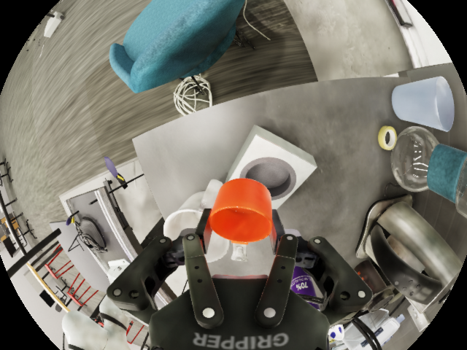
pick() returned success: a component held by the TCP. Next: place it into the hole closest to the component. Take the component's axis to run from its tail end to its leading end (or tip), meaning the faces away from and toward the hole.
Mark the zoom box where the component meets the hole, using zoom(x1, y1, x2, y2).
zoom(170, 110, 320, 260)
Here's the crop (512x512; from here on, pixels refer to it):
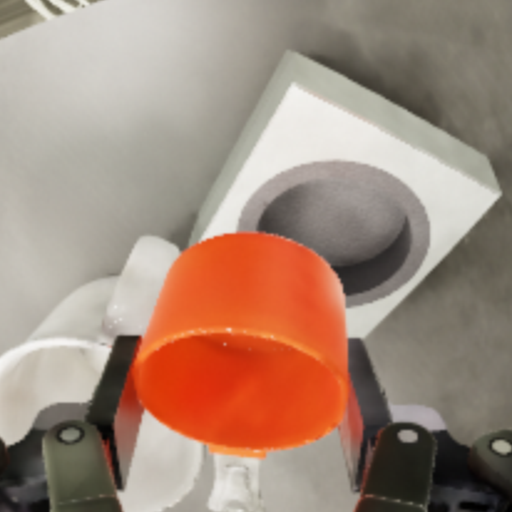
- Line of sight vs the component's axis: 47°
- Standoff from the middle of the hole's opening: 44 mm
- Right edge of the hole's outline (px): [410, 246]
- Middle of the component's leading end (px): [254, 295]
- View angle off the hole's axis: 41°
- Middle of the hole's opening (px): [333, 242]
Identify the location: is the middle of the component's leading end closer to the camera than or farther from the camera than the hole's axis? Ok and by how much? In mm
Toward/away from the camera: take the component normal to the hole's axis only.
17 mm closer
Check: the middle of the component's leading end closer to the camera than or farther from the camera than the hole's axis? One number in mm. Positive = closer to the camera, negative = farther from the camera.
17
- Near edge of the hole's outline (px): [340, 177]
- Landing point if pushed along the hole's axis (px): [266, 201]
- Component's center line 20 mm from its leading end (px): [246, 351]
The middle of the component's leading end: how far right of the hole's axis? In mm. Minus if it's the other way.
-24
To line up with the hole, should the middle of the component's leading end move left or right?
Right
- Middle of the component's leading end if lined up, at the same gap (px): [333, 338]
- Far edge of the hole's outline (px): [327, 296]
